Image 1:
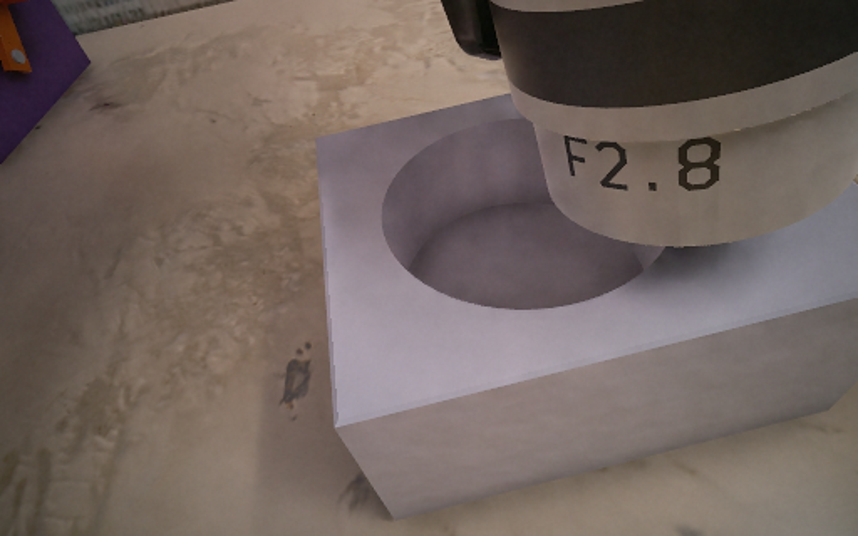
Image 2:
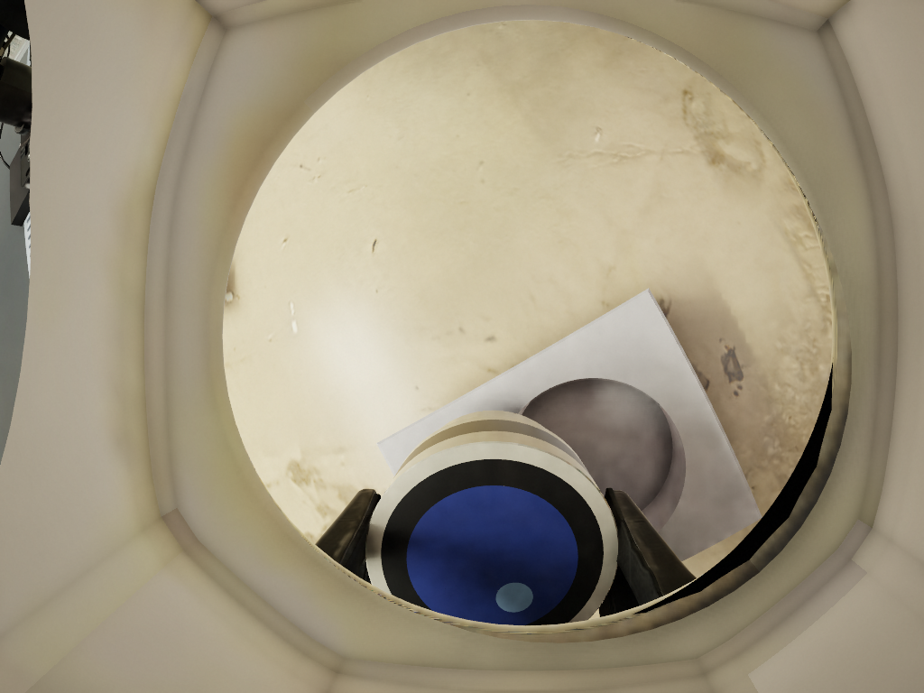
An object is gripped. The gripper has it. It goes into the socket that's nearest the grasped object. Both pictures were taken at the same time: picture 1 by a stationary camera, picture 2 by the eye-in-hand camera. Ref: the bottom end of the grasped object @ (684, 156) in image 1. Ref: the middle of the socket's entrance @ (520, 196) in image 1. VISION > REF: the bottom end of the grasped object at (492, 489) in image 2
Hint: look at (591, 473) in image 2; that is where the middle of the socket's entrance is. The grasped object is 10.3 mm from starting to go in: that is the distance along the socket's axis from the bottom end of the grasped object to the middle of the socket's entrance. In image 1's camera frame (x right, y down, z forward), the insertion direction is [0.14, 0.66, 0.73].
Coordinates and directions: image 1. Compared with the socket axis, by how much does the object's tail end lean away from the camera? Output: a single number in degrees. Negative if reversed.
2

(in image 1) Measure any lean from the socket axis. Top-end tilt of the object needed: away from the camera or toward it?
The top end needs tilting 2° toward the camera.

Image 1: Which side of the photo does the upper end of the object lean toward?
The left.

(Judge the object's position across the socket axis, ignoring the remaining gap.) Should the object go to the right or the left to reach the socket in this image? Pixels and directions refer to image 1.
The left

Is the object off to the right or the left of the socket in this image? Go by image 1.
The right

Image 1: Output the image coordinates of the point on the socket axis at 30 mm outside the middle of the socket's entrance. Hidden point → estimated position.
(519, 56)

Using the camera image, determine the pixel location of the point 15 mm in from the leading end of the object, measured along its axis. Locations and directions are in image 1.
(683, 77)

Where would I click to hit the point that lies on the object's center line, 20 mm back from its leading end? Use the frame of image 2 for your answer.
(492, 515)

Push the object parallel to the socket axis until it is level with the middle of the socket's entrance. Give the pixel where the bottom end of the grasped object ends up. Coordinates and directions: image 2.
(499, 479)

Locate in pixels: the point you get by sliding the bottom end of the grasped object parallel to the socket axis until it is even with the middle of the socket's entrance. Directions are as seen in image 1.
(671, 200)
